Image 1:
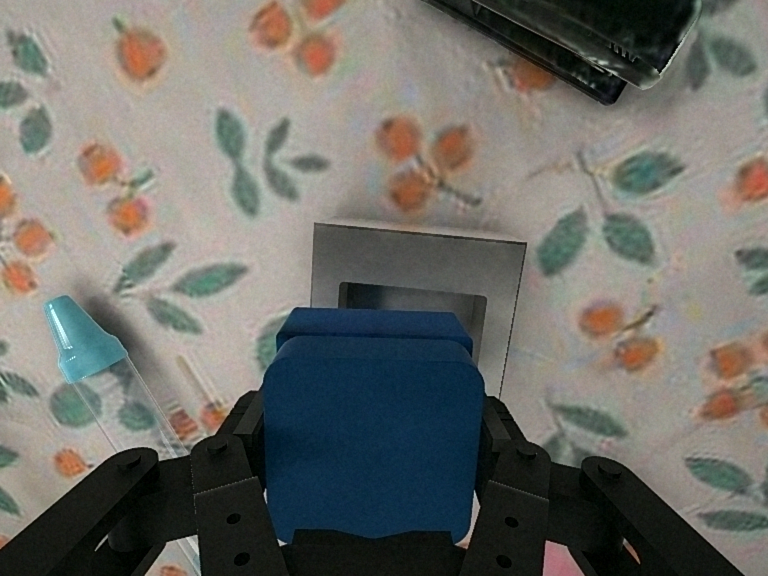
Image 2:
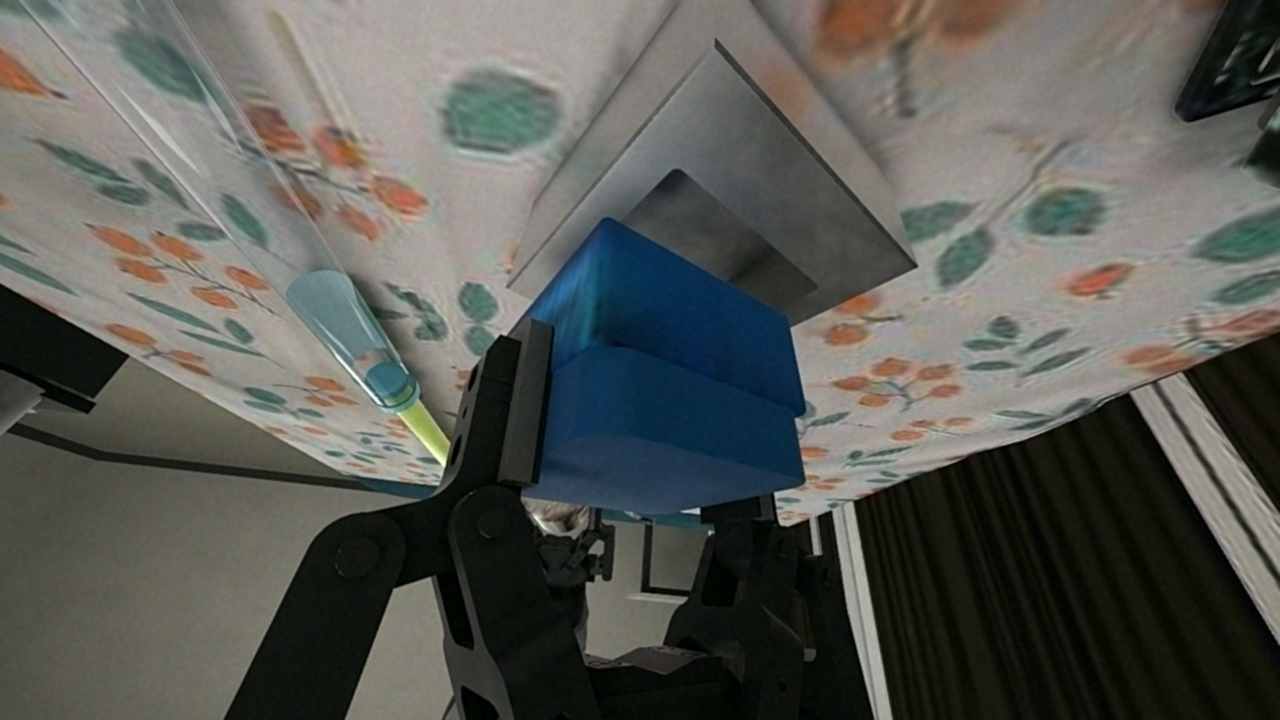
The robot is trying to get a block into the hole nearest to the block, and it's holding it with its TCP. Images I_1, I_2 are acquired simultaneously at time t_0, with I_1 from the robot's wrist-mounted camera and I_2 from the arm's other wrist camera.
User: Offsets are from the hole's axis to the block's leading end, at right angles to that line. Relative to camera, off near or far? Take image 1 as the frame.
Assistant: Far
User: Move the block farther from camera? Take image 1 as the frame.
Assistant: No
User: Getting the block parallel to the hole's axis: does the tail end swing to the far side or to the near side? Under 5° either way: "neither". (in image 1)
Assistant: neither
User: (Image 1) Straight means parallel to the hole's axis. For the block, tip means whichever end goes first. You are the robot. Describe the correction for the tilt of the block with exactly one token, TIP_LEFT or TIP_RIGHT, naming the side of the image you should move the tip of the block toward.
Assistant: TIP_RIGHT
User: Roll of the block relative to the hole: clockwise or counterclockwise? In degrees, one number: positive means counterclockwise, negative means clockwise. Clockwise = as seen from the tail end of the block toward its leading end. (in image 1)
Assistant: 3
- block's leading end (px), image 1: (372, 382)
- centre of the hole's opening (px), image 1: (406, 356)
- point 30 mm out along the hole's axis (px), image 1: (406, 387)
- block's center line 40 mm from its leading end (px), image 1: (371, 440)
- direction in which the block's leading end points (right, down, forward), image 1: [-0.02, -0.22, 0.97]
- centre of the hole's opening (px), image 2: (681, 288)
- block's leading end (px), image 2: (639, 326)
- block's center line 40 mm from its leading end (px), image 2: (637, 452)
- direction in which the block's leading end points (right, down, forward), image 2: [0.01, -0.87, 0.49]
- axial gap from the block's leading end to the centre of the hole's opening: 21.3 mm
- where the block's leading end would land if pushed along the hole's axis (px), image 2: (644, 274)
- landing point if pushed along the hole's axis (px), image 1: (376, 361)
